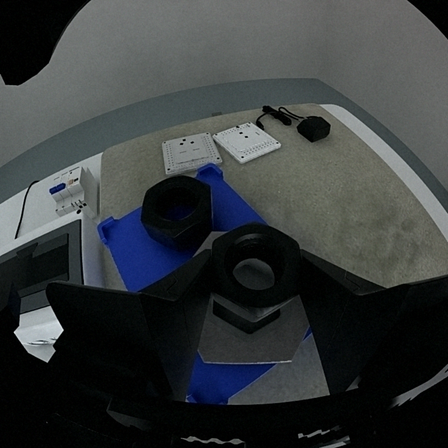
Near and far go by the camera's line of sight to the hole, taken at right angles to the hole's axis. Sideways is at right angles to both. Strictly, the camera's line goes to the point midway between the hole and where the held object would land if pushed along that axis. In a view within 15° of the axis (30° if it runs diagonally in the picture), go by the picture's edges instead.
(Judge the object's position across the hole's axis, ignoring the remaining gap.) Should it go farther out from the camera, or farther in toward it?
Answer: Farther in toward the camera, 3.4 mm.

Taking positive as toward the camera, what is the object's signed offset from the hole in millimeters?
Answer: -3.4 mm

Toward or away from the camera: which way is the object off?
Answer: Away from the camera
